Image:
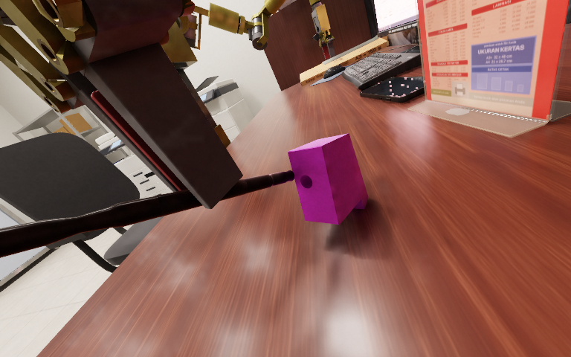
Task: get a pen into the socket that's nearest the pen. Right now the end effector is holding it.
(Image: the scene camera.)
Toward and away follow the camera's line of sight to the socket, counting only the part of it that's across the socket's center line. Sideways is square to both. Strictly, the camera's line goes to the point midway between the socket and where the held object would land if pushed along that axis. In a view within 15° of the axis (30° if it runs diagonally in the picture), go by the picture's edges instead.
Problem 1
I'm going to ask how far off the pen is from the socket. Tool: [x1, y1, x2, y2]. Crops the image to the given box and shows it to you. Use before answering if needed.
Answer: [260, 120, 360, 220]
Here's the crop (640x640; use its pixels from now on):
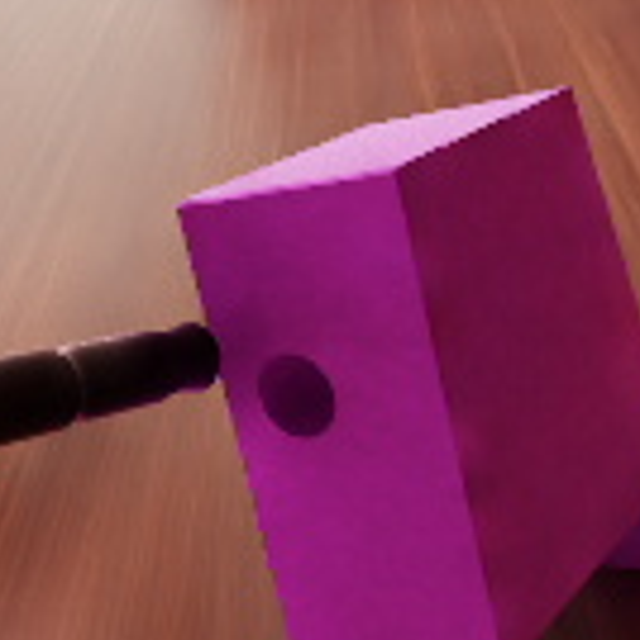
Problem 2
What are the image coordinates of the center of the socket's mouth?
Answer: (296, 396)
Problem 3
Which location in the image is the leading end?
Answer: (197, 355)
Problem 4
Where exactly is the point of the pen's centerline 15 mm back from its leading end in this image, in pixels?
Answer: (109, 376)
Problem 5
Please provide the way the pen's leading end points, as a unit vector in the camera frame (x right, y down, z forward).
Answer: [0.64, -0.16, 0.75]
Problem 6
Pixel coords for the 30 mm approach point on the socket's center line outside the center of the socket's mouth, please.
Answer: (127, 505)
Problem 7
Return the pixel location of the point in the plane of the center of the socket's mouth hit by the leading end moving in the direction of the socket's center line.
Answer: (214, 346)
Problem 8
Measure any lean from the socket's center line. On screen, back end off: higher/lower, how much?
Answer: Higher, 10°
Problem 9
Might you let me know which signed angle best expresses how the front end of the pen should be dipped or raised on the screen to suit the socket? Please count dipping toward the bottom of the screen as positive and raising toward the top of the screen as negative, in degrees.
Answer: -10°
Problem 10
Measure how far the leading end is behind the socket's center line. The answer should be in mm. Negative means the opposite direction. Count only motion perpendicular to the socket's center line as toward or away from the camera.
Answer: +6.5
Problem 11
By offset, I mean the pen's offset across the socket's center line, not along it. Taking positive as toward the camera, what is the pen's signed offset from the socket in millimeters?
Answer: -6.5 mm
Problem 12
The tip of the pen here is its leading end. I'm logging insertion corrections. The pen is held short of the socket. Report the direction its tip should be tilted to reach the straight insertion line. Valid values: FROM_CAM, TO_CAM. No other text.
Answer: TO_CAM
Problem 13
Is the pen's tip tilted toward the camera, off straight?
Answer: No.
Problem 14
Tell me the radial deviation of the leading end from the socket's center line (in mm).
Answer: 11.7
